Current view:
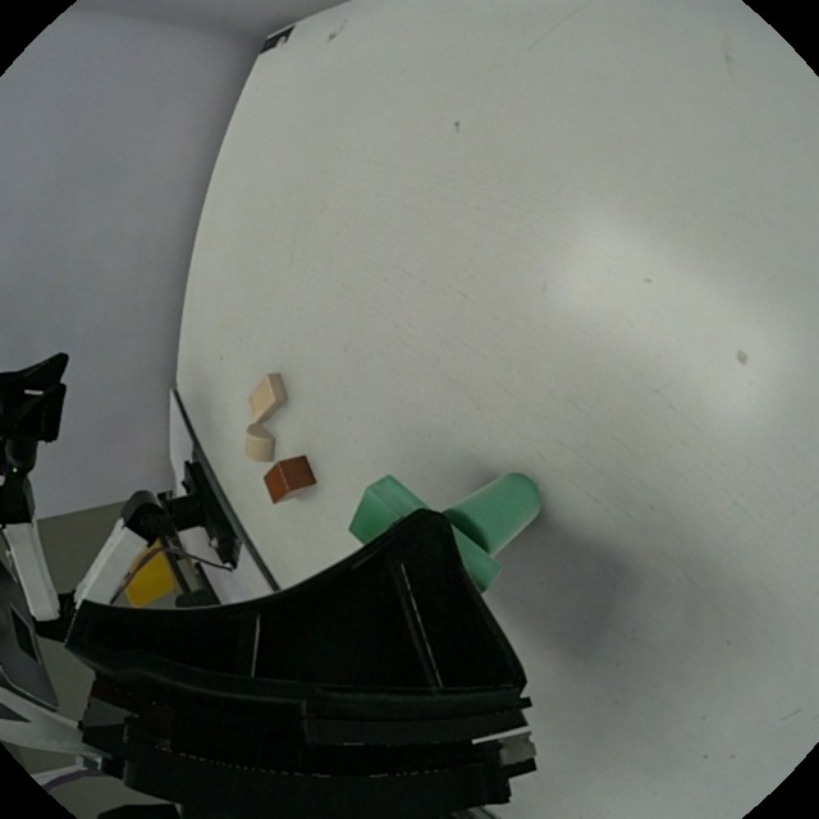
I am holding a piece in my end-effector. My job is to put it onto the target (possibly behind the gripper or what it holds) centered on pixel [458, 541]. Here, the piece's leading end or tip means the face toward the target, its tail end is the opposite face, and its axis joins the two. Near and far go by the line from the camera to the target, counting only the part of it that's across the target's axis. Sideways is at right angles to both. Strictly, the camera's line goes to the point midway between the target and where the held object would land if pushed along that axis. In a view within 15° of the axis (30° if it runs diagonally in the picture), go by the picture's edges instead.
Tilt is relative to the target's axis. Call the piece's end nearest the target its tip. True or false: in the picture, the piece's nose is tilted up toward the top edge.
True
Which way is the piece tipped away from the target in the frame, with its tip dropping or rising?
rising
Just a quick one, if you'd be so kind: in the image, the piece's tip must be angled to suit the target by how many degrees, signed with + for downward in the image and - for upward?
+8°
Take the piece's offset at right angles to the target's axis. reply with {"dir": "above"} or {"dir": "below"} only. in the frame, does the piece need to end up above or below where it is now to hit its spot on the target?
{"dir": "below"}
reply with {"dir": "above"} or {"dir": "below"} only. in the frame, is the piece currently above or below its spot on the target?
{"dir": "above"}
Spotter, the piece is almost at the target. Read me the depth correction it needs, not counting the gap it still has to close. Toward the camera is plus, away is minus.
+3.4 mm
